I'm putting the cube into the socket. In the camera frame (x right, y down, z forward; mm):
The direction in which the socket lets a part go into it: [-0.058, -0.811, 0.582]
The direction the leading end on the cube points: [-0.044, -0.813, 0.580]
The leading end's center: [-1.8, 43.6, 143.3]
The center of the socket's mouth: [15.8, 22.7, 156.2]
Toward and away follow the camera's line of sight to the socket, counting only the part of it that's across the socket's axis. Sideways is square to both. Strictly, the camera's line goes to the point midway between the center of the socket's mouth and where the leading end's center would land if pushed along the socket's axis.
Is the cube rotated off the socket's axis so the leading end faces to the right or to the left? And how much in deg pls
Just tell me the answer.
Right, 1 degree

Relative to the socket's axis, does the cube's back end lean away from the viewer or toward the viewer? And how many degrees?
0 degrees

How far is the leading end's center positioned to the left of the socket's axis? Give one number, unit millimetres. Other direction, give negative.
19
